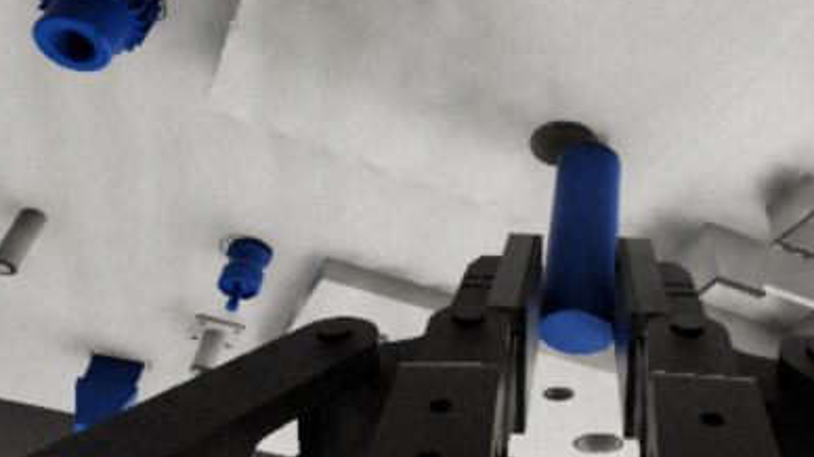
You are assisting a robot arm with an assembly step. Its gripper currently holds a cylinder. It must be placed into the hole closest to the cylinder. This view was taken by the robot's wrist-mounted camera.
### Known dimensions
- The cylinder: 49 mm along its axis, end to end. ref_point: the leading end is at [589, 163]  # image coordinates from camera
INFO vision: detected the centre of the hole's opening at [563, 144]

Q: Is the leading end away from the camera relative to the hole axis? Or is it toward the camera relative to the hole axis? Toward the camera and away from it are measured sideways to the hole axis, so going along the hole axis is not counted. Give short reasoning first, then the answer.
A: Leading end at [589, 163], hole at [563, 144]
Gap along the axis ≈ 2.5 mm
Pushed straight in, it lands at [588, 156]
Its miss has a component of 12.0 px away from the camera
Scale that way ≈ 2.7 px/mm
Offset = 12.0 / 2.7 = 4.4 mm
Answer: away
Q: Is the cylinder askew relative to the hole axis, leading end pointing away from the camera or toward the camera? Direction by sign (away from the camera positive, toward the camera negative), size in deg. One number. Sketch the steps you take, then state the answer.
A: Leading end at [589, 163]
30 mm back along its center line: [581, 258]
If it were straight, that would be at [594, 264]
The difference has a component of 5.2 px toward the camera
At about 2.61 px/mm, that's 5.2 / 2.61 = 2.0 mm
Its tail end leans asin(2.0 / 30) = 4° that way, so its leading end points away from the camera
Answer: 4
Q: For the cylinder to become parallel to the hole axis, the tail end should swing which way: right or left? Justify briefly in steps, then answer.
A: Leading end at [589, 163]
30 mm back along its center line: [581, 258]
If it were straight, that would be at [594, 264]
The difference has a component of 12.6 px left
At about 4.52 px/mm, that's 12.6 / 4.52 = 2.8 mm
Its tail end leans asin(2.8 / 30) = 5° that way, so its leading end points right
Answer: right
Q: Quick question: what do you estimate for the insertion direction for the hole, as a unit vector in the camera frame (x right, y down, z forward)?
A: [0.00, -0.69, 0.72]
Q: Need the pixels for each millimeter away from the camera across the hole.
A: 2.7
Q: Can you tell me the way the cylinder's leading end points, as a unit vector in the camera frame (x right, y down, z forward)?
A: [0.10, -0.64, 0.76]
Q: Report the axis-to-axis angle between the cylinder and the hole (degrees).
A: 7
